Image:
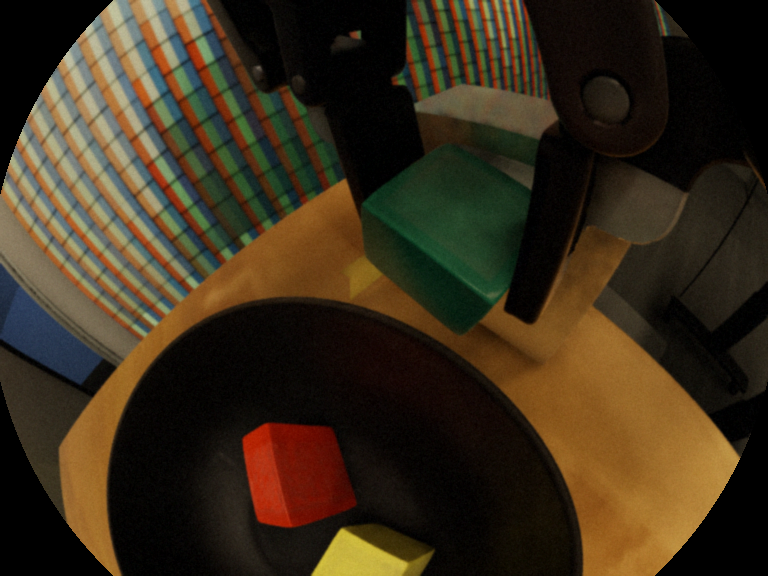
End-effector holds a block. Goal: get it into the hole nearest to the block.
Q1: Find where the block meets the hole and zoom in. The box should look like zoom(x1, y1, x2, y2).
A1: zoom(360, 60, 630, 330)
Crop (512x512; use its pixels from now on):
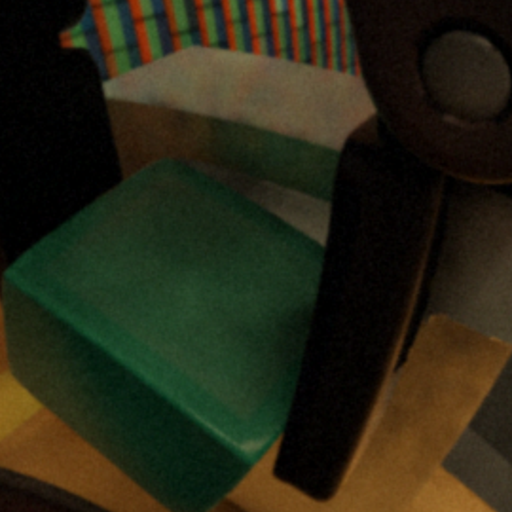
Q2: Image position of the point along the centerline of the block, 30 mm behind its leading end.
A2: (117, 390)
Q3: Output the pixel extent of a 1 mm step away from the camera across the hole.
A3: 4.7
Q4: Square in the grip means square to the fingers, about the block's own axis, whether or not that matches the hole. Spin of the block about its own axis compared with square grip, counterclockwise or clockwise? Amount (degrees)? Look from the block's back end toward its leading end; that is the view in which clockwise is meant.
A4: clockwise, 15 deg
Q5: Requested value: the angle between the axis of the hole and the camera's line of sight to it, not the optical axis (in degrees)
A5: 43 deg
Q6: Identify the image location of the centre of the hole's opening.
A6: (272, 257)
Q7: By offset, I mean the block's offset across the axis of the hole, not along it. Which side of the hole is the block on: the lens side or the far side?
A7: the far side
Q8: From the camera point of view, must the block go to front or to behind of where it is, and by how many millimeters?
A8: To front, 1.4 mm
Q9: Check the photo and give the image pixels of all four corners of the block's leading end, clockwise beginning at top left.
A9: (161, 145), (383, 281), (317, 377), (146, 255)
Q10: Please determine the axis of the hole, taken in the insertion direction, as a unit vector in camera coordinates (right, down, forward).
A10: [0.70, -0.66, 0.27]
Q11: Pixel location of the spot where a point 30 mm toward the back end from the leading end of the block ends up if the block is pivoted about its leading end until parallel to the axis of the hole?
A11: (118, 392)
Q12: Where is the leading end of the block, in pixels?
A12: (248, 263)
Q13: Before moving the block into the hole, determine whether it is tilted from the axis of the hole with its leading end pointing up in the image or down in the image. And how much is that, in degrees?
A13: down, 1 deg
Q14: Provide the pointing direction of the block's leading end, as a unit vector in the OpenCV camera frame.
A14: [0.70, -0.66, 0.27]
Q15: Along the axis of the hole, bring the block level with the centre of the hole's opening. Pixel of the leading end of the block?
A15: (258, 252)
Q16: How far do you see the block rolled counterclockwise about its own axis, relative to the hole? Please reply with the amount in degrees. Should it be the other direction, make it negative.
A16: -14
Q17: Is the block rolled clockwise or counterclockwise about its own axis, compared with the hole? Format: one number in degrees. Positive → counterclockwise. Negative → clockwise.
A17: -14
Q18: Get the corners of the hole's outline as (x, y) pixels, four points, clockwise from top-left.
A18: (167, 152), (406, 234), (365, 369), (178, 277)
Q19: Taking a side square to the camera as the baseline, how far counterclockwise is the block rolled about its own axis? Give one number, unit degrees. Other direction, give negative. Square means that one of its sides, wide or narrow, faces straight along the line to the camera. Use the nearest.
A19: 18
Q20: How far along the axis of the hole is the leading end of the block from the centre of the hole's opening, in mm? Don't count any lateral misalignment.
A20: 3.4 mm
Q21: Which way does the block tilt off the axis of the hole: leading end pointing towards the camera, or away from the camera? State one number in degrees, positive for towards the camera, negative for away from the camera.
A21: 0
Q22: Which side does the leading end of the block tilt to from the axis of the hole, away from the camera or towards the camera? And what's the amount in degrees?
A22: 0 deg
